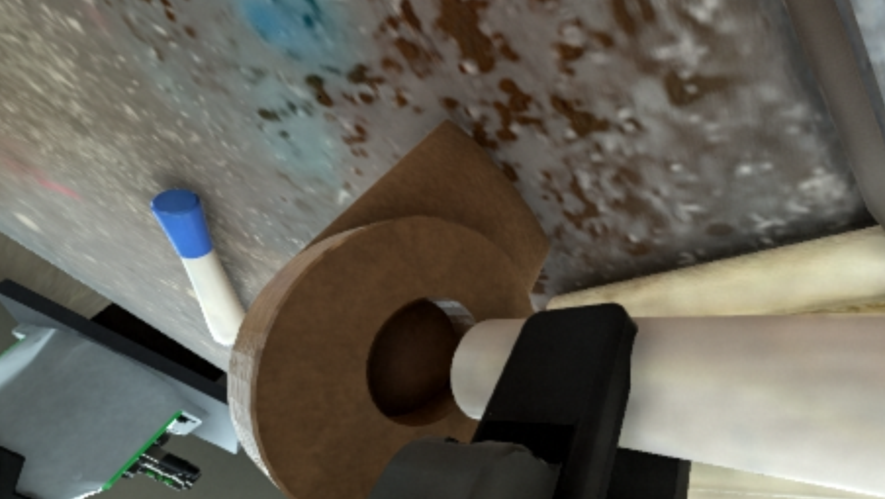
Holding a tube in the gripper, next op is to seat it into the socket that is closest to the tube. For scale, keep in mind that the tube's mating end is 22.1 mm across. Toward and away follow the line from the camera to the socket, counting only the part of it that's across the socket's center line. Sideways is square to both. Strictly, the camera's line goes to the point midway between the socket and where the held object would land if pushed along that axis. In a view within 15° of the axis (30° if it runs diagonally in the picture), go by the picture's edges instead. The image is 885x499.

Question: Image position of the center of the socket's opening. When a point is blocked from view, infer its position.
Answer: (430, 358)

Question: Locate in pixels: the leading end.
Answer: (489, 367)

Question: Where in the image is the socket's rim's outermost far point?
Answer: (480, 367)

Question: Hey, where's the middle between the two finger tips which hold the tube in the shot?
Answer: (613, 357)

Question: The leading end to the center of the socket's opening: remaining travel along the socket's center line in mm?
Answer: 4 mm

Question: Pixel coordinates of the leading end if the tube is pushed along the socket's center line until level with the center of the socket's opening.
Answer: (479, 366)

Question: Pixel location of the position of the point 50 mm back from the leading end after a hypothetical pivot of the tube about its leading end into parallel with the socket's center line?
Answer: (681, 401)

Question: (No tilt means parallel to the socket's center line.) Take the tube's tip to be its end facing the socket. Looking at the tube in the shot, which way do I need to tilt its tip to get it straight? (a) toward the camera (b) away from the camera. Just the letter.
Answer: b

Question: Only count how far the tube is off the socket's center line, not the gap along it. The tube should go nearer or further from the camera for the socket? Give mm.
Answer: Nearer, 13 mm.

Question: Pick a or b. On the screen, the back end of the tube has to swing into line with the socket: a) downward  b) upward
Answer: a

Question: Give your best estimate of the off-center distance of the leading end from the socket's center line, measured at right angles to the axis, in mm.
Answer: 13 mm
